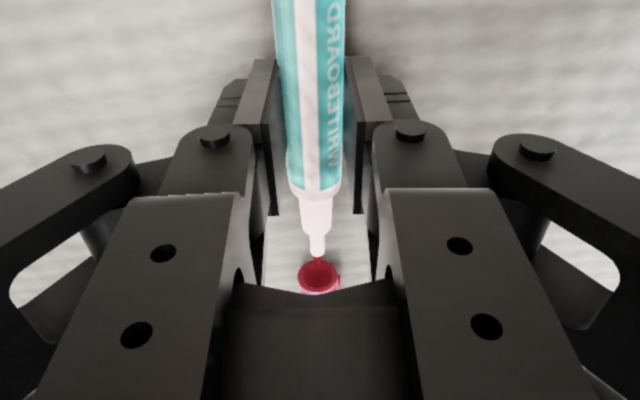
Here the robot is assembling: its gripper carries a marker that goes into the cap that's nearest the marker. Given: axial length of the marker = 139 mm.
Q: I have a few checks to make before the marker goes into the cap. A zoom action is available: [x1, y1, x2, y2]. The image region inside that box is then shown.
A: [260, 200, 390, 330]
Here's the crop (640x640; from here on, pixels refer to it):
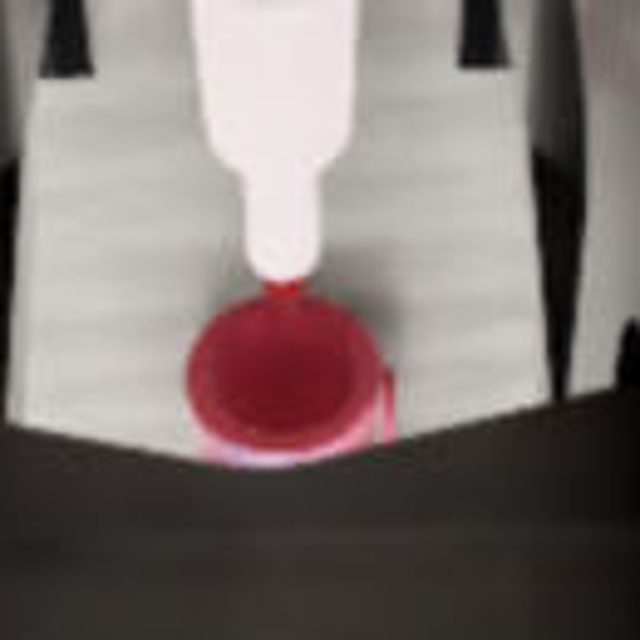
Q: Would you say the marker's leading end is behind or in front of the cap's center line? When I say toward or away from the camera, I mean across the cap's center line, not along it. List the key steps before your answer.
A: Leading end at (285, 294), cap at (283, 369)
Gap along the axis ≈ 7.2 mm
Pushed straight in, it lands at (287, 351)
Its miss has a component of 17.3 px away from the viewer
Scale that way ≈ 10.48 px/mm
Offset = 17.3 / 10.48 = 1.7 mm
So: Behind
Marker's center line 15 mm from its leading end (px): (279, 161)
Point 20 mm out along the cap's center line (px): (274, 199)
